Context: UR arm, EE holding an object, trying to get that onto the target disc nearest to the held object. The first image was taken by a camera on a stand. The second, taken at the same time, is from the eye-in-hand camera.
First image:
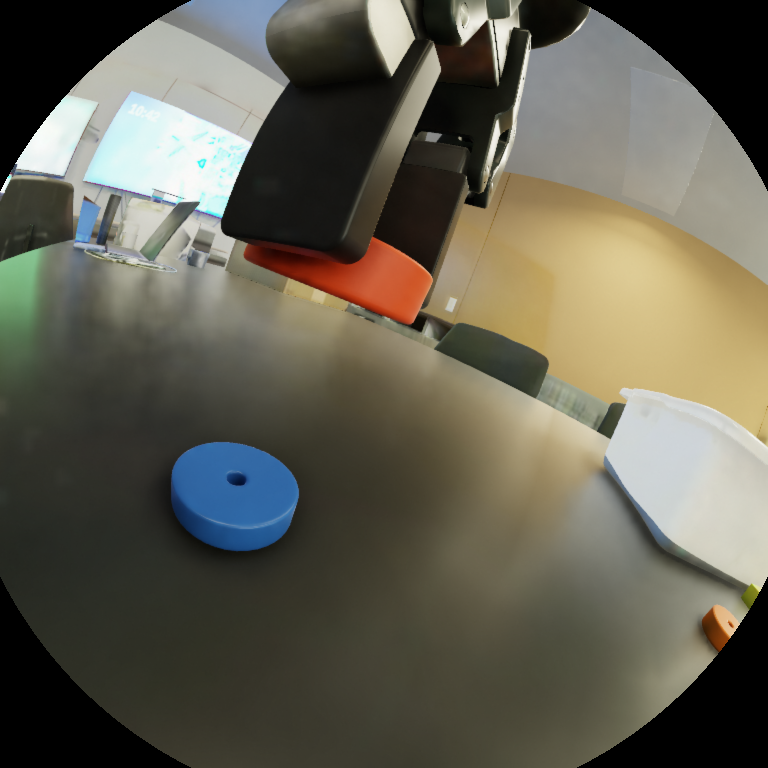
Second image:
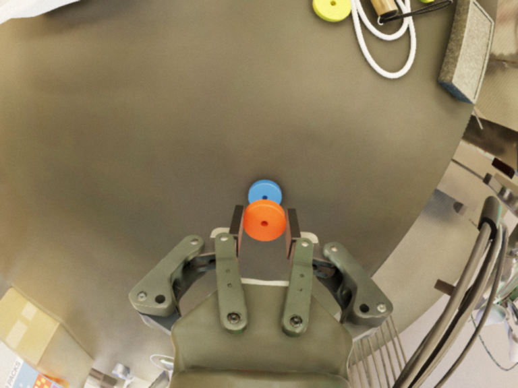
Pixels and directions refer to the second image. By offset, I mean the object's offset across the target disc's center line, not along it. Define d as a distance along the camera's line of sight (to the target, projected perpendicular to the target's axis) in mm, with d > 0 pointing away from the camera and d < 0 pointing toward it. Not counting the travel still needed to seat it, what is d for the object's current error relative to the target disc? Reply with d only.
-9.8
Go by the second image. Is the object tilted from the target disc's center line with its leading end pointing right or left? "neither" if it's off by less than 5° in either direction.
neither
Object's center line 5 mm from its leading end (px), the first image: (337, 268)
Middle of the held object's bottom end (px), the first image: (327, 291)
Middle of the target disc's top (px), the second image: (264, 198)
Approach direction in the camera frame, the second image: [0.03, -0.47, 0.88]
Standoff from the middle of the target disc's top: 51.1 mm
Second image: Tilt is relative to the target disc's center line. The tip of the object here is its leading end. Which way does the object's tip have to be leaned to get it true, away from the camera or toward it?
Toward
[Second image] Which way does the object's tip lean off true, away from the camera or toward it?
Away
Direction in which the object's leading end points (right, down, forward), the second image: [0.03, -0.44, 0.90]
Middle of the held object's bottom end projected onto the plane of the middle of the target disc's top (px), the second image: (265, 189)
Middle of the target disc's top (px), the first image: (236, 477)
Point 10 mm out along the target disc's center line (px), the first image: (242, 446)
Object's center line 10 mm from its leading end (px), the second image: (264, 224)
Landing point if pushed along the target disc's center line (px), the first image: (264, 497)
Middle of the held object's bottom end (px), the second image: (264, 217)
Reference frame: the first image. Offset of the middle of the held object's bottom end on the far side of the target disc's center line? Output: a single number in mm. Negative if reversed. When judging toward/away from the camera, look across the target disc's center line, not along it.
-5.4
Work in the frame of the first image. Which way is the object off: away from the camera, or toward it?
toward
